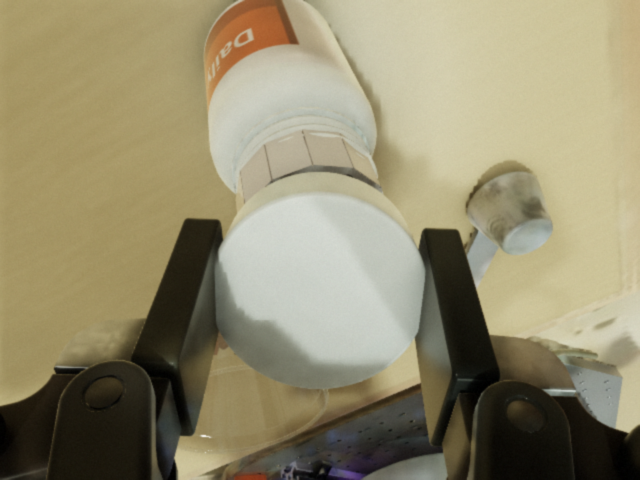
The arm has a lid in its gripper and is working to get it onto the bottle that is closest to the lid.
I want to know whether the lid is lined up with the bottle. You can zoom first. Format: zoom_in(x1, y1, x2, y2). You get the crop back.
zoom_in(130, 80, 440, 390)
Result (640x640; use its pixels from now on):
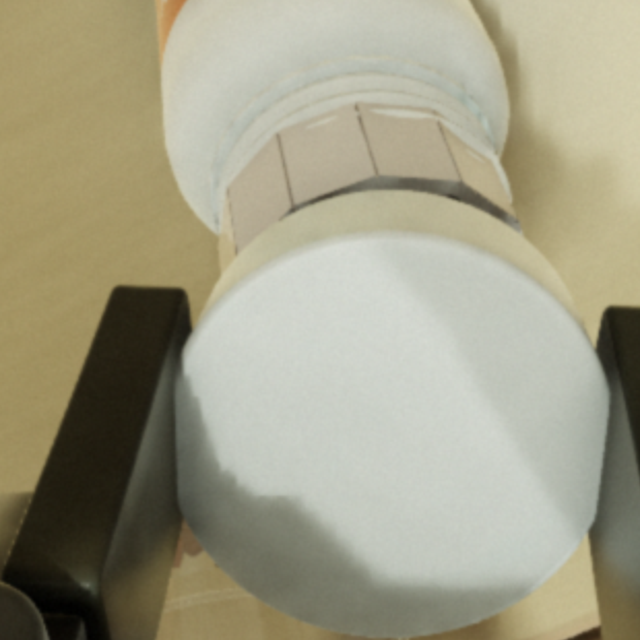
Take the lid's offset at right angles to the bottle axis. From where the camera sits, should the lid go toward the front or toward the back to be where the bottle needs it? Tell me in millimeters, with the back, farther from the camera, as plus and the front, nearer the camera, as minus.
+2.1 mm
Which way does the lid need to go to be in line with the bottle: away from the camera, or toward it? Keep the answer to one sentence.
It needs to go away from the camera.
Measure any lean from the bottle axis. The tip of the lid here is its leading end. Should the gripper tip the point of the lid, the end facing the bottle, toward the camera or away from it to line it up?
Toward the camera
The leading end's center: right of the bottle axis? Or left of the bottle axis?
Left
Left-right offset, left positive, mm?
1.7 mm
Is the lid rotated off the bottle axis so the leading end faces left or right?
Right
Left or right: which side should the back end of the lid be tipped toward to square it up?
Right
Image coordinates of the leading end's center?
(390, 383)
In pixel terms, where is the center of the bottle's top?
(383, 301)
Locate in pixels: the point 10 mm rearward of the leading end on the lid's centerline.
(389, 421)
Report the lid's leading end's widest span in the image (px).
396 px
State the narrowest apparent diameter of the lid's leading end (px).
363 px
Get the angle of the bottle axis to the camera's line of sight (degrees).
45°
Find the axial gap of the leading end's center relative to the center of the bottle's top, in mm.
15.0 mm
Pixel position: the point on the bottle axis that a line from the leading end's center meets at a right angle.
(408, 391)
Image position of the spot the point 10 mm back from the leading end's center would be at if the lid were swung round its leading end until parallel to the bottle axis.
(408, 453)
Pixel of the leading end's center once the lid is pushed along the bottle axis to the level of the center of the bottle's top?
(366, 292)
